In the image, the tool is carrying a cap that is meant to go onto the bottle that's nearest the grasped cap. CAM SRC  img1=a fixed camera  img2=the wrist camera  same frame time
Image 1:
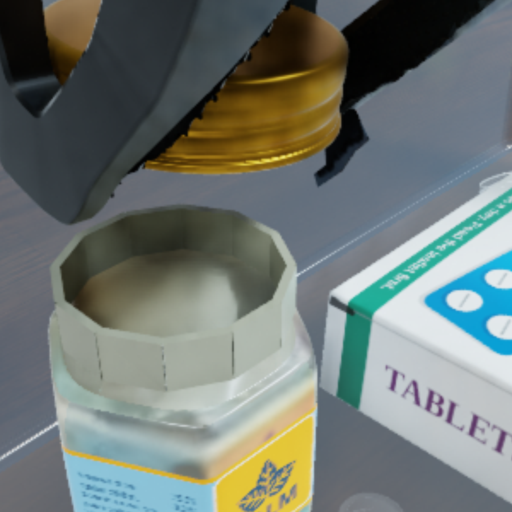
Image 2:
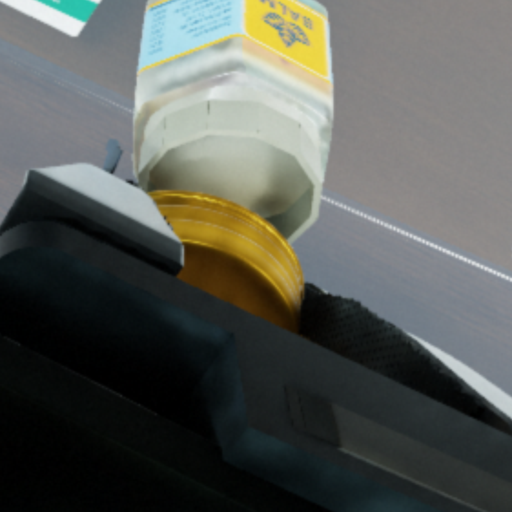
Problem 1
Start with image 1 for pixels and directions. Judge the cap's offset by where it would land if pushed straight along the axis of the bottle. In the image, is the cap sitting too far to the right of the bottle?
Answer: Yes
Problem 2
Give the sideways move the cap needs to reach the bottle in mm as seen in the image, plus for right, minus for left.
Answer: -3.7 mm
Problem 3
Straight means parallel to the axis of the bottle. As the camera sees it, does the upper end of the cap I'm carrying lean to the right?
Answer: Yes
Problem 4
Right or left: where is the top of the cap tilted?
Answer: right
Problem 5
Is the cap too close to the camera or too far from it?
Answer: Too far
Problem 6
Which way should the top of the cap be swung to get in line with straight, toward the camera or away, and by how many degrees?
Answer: Toward the camera, 2°
